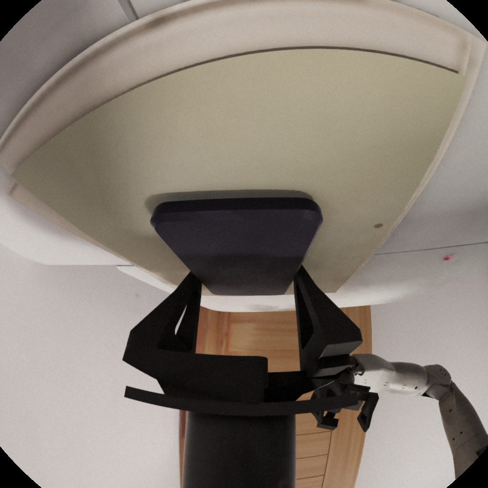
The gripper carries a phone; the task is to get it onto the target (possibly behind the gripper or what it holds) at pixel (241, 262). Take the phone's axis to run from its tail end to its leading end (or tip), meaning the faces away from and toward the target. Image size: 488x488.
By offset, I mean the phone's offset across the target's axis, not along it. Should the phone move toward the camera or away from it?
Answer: away
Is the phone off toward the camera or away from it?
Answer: toward
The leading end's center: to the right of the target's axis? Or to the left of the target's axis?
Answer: Right
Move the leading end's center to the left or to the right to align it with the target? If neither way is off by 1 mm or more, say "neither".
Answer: Left
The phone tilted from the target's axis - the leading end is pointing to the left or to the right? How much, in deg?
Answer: 1° left
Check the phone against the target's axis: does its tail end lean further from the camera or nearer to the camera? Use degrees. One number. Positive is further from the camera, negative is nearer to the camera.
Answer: -1
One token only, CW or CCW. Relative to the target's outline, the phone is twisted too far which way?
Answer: CW
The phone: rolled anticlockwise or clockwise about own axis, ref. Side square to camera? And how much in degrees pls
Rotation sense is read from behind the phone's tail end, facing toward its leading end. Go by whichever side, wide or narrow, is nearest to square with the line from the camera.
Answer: 4° anticlockwise
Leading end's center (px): x=243, y=261
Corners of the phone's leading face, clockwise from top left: x=147, y=200, x=324, y=195, x=285, y=285, x=212, y=286
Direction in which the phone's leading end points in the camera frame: [0.02, -0.91, 0.42]
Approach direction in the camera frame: [0.03, -0.91, 0.41]
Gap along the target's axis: 3.3 mm
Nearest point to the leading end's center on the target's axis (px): x=241, y=267
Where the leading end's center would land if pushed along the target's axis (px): x=244, y=256
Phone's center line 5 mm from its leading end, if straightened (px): x=243, y=268
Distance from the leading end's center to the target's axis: 12.8 mm
